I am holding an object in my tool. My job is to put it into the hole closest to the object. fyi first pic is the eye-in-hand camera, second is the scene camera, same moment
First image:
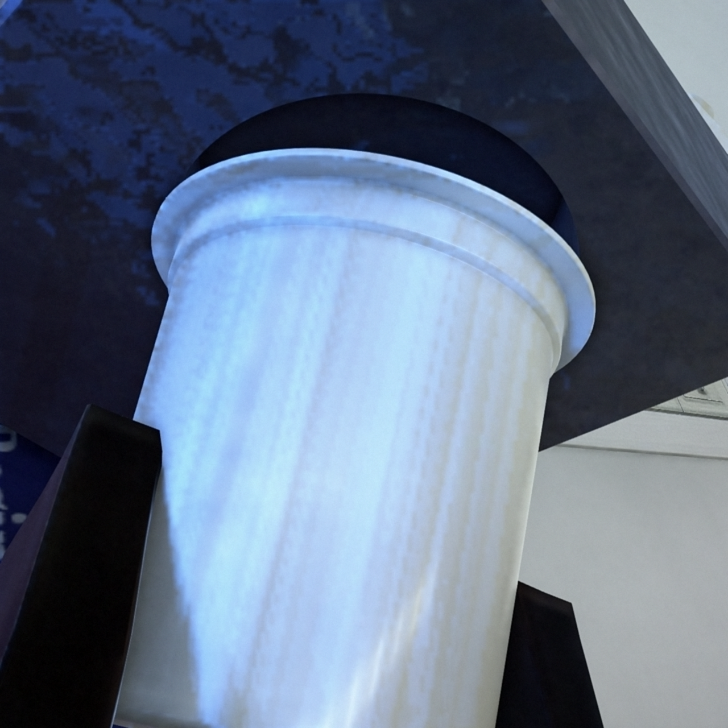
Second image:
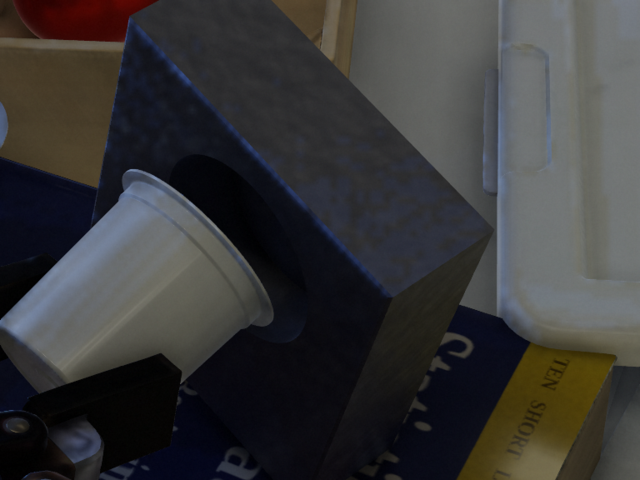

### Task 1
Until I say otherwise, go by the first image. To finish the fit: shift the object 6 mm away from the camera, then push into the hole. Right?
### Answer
No. Swing the object's rear end 5° right and 16° toward the camera, pivoting on its leading end. Then make that move, and slide it straight in.
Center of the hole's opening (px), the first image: (368, 276)
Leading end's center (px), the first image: (368, 296)
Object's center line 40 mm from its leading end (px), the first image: (281, 674)
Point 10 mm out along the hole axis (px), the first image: (361, 336)
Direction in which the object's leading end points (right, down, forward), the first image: [0.20, -0.88, 0.43]
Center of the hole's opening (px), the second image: (236, 250)
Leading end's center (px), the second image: (198, 247)
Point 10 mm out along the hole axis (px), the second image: (203, 270)
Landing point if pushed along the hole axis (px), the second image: (229, 228)
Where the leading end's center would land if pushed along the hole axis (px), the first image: (375, 241)
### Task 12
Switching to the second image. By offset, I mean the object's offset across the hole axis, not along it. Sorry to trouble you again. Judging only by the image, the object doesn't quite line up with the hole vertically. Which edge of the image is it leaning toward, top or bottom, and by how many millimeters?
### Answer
Top, 5 mm
